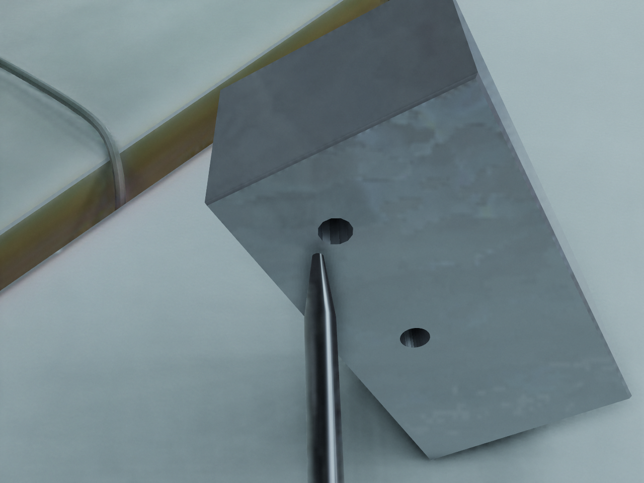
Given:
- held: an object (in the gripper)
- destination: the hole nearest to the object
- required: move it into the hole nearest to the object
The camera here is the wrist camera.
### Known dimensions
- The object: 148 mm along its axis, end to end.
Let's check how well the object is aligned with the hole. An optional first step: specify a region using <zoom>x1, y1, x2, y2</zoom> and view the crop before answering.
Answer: <zoom>190, 130, 510, 450</zoom>
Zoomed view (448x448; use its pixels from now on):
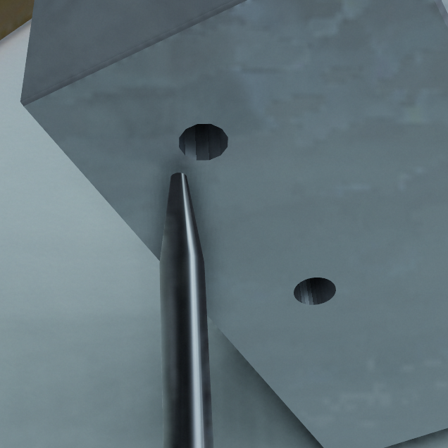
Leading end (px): (178, 177)
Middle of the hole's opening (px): (203, 142)
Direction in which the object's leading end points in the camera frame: [-0.03, -0.80, 0.59]
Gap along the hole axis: 1.4 mm
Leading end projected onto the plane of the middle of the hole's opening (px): (178, 168)
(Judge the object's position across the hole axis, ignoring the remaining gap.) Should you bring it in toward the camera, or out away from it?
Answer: In toward the camera
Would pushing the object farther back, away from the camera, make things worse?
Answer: Yes
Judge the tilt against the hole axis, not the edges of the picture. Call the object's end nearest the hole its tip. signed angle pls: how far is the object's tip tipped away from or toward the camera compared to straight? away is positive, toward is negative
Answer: -11°
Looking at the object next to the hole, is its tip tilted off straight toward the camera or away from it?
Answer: Its tip is tilted off toward the camera.
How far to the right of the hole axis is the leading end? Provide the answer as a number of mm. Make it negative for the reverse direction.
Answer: -2.9
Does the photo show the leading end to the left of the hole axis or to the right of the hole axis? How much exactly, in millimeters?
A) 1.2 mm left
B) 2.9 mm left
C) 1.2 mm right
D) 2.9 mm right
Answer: B
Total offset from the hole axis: 4.7 mm
